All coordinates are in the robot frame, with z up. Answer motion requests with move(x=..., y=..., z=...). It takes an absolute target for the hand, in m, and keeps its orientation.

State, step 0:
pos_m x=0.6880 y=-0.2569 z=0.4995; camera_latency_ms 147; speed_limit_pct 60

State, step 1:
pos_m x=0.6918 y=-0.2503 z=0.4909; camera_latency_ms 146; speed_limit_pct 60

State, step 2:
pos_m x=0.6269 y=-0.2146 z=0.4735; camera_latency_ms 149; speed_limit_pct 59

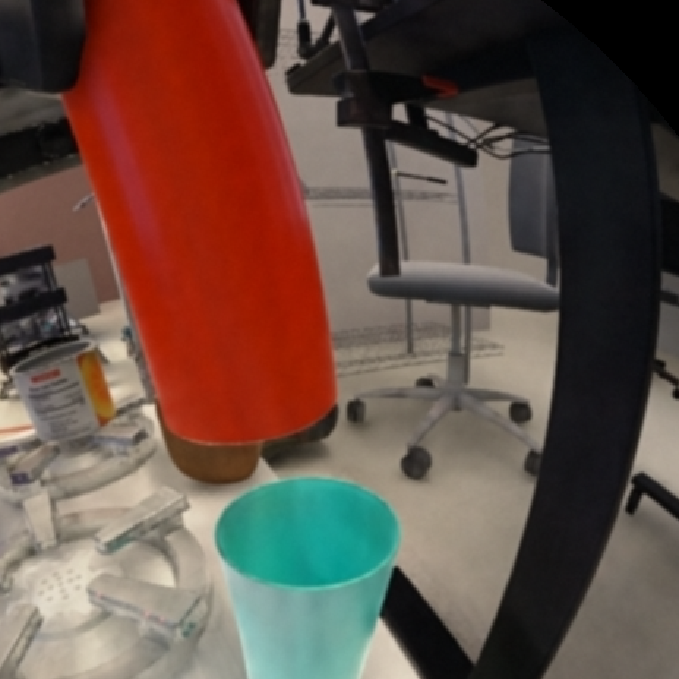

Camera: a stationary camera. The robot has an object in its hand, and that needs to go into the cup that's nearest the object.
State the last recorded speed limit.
59%
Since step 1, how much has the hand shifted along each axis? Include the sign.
x=-0.0649 y=0.0357 z=-0.0174
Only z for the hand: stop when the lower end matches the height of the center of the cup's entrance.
move(x=0.6269, y=-0.2146, z=0.4376)
